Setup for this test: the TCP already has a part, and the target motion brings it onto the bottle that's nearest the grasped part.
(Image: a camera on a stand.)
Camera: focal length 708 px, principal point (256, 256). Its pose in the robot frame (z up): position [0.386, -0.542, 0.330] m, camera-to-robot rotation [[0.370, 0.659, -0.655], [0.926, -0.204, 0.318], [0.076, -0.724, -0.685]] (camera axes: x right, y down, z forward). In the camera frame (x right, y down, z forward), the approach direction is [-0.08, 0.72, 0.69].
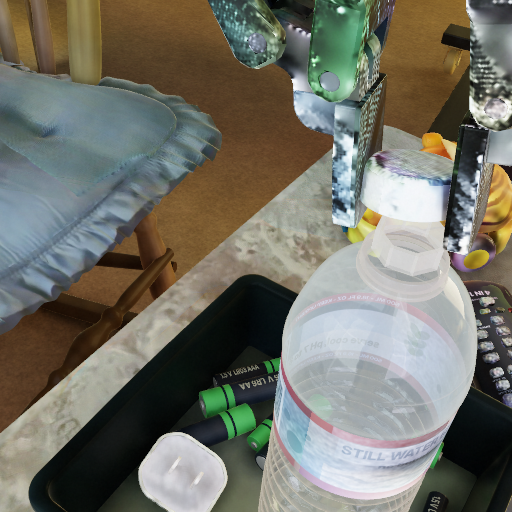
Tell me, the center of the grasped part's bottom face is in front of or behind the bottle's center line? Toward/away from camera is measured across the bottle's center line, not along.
In front

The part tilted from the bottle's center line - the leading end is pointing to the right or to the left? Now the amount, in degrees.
Right, 5.8 degrees

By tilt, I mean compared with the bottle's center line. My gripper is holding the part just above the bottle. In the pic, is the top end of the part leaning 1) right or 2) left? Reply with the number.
2

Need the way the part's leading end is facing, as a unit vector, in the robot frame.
[0.25, -0.09, -0.96]

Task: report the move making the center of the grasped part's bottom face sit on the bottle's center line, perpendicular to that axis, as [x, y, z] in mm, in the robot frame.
[-2.3, 6.5, 0.0]

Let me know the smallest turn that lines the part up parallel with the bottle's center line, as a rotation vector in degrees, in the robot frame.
[5, 15, 0]

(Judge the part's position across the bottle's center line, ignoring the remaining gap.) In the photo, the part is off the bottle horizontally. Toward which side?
The left side

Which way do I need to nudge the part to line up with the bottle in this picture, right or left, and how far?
Right, 3 mm

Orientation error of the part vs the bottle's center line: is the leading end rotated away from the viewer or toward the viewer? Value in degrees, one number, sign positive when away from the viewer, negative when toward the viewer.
-14.6

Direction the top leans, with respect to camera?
Away from the camera.

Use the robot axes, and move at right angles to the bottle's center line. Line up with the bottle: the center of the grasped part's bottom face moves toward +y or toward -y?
+y

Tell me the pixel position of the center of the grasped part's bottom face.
(408, 201)

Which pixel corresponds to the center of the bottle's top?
(412, 231)

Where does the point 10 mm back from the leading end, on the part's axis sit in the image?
(414, 167)

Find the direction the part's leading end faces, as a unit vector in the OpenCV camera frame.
[-0.06, 0.88, 0.46]

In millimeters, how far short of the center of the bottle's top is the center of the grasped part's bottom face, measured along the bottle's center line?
14 mm

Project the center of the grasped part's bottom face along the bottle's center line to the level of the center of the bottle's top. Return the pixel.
(397, 240)

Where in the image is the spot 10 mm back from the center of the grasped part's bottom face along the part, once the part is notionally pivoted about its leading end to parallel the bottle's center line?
(417, 172)

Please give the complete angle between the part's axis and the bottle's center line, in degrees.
15.7 degrees
